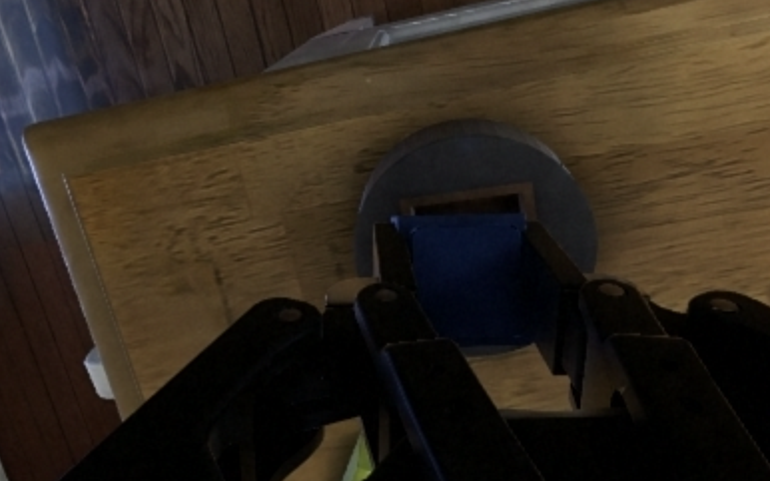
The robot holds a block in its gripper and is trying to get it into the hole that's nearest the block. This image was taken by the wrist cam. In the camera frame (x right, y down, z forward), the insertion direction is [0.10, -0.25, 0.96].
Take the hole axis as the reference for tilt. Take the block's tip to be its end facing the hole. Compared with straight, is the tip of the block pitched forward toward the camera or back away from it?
The tip is pitched back away from the camera.

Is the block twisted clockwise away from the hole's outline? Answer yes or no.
Yes

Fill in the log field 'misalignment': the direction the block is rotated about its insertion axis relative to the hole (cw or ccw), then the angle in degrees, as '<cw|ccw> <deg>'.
cw 8.0

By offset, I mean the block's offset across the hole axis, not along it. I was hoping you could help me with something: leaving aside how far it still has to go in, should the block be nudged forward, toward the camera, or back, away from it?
back

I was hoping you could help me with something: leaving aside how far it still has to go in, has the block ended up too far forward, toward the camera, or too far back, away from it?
forward

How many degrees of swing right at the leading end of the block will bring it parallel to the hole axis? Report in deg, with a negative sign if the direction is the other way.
10.5

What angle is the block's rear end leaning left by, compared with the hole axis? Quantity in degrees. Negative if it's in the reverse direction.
-10.5

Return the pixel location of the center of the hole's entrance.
[473, 251]

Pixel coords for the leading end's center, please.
[450, 273]

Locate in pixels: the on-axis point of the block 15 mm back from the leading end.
[461, 278]

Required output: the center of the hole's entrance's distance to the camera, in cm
20.1 cm

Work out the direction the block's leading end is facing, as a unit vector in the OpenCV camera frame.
[-0.02, 0.12, 0.99]

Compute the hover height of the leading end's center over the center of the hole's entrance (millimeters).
19.1

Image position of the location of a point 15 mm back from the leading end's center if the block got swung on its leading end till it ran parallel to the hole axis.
[453, 300]

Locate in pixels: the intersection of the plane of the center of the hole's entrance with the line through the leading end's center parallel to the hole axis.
[447, 244]
